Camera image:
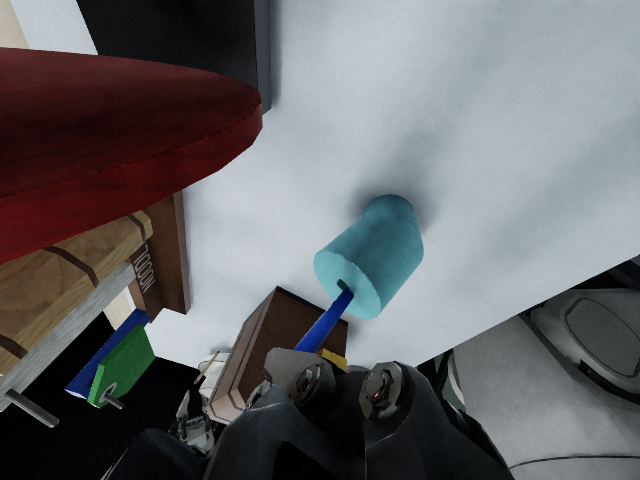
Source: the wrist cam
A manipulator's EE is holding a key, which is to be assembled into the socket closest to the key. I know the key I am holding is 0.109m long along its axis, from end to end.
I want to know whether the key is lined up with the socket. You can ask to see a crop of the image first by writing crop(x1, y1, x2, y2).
crop(300, 240, 400, 340)
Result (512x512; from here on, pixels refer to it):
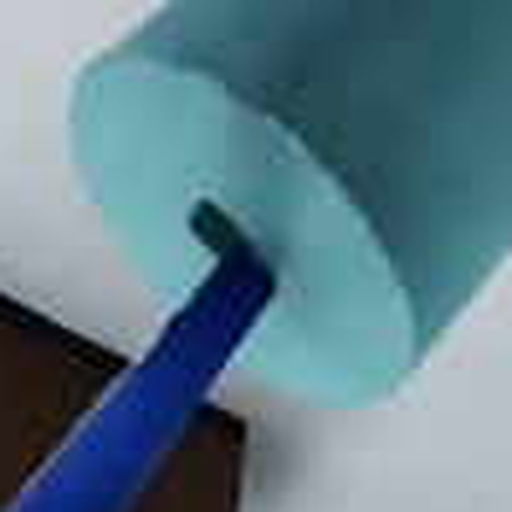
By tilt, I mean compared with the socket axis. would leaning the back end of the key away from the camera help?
yes
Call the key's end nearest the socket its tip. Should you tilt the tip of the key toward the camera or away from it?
toward
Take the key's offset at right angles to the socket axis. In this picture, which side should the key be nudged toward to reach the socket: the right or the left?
It should be nudged toward the left.
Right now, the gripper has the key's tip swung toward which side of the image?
Left
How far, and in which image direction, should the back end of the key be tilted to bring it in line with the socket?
3.7° to the left
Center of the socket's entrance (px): (221, 237)
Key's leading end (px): (248, 272)
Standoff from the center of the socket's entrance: 0.24 cm
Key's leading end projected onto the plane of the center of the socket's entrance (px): (259, 261)
